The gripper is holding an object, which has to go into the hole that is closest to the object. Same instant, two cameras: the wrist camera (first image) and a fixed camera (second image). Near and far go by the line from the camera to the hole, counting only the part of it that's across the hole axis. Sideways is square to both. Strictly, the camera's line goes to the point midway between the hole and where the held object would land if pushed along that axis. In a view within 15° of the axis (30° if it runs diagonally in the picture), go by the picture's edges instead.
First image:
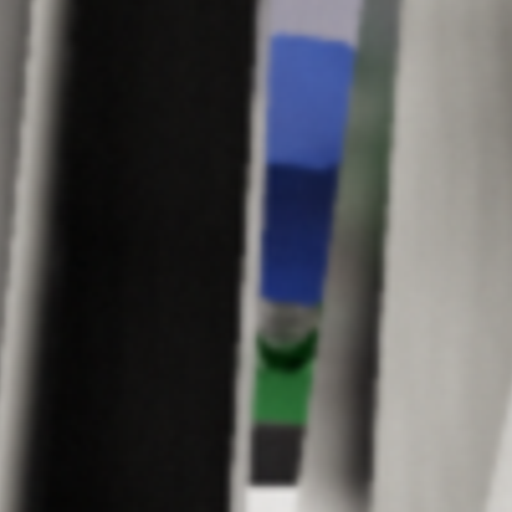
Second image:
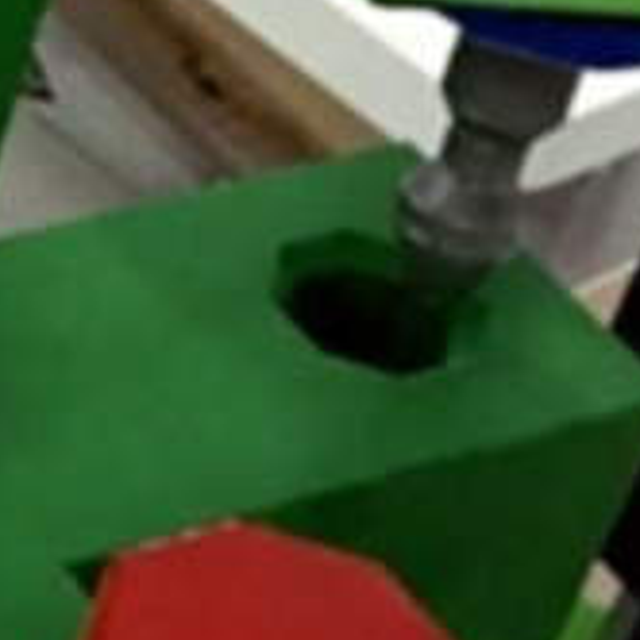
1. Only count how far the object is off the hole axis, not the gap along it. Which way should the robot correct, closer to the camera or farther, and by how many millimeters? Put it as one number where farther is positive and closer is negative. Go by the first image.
+2.6 mm
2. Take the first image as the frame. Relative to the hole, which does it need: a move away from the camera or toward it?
away
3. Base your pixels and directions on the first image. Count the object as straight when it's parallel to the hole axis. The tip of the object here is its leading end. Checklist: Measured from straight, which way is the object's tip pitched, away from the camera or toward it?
The tip is pitched 5° toward the camera.
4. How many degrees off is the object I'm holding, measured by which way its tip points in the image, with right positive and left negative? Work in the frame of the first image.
-12°
